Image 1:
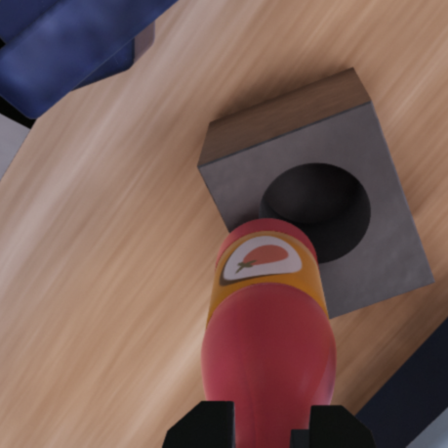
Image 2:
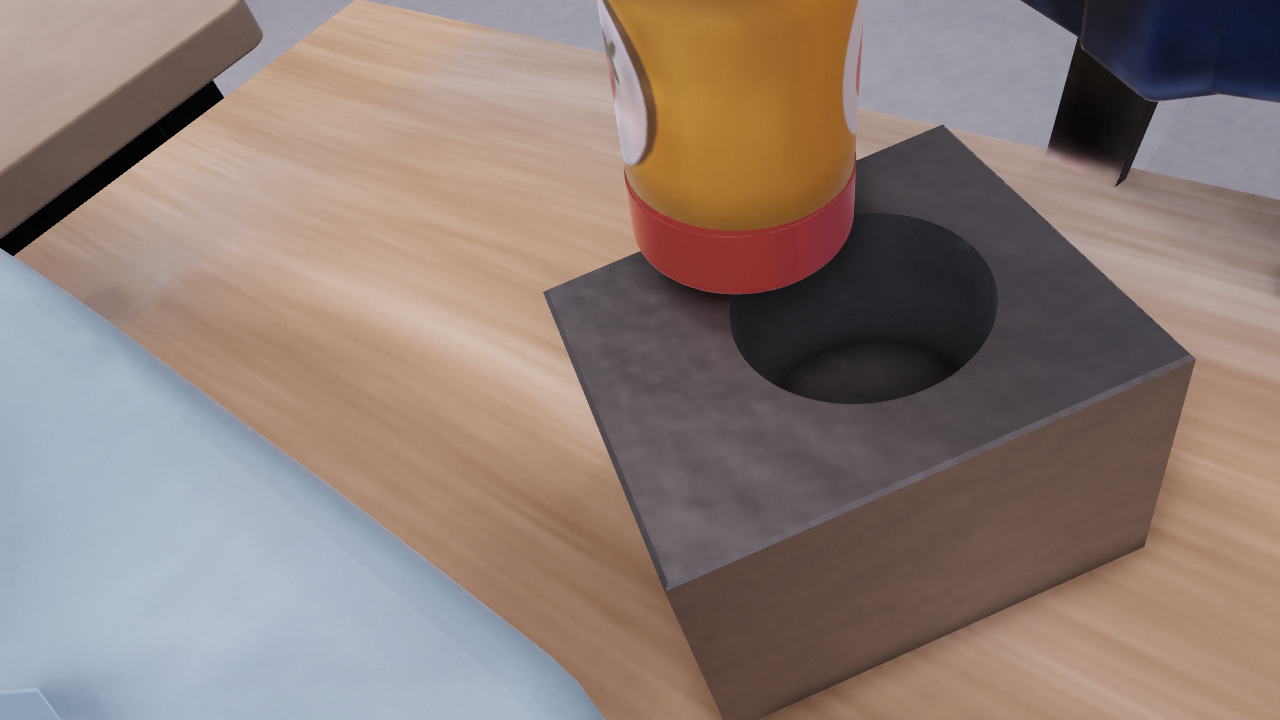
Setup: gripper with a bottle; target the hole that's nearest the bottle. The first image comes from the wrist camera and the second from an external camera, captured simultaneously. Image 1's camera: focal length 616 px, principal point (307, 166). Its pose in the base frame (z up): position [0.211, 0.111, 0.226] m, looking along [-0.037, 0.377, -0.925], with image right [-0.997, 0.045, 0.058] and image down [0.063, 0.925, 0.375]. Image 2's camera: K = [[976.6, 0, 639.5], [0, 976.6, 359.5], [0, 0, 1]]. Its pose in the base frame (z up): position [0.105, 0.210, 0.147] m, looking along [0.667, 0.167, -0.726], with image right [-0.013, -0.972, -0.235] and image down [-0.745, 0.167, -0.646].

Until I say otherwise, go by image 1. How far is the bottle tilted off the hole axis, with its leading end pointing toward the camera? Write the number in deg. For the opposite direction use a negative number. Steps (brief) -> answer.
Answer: If it were straight, the bottle would be seen about 31° from end-on
It's seen about 24° from end-on
Its tail end leans 31 - 24 = 7° toward the camera, so its leading end points away from the camera
Answer: -7

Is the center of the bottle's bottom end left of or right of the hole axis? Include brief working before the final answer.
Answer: Leading end at (266, 263), hole at (314, 215)
Gap along the axis ≈ 4.0 mm
Pushed straight in, it lands at (266, 257)
Its miss has a component of 50.7 px left
Scale that way ≈ 3.03 px/mm
Offset = 50.7 / 3.03 = 16.7 mm
Answer: left

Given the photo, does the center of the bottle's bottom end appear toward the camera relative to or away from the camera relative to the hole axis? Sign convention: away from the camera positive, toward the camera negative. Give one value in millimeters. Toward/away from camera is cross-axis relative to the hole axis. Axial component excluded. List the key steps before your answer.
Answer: Image 1: leading end at (266, 263), hole at (314, 215)
Image 2: leading end at (741, 221), hole at (858, 300)
Let g be the gap along the axis, d the offset away from image 1's camera, and s the offset to the right in image 1
s ≈ -16.8 mm
In image 1 it looks 13.3 mm out along the axis: 0.45 g + 0.89 d + 0.08 s = 13.3
In image 2 it looks 13.8 mm out along the axis: 0.69 g - 0.07 d - 0.72 s = 13.8
Solving: g = 3.9 mm, d = 14.5 mm
Answer: 14.5
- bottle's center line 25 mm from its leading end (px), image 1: (267, 299)
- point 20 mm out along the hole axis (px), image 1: (319, 245)
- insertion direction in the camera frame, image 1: [-0.06, -0.37, 0.93]
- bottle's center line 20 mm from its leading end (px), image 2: (735, 110)
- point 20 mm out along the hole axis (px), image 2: (847, 190)
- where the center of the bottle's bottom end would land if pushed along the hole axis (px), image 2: (746, 241)

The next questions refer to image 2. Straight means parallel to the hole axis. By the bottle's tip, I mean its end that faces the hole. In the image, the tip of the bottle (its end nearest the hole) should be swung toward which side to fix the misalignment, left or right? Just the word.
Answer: right

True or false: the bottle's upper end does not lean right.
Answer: false
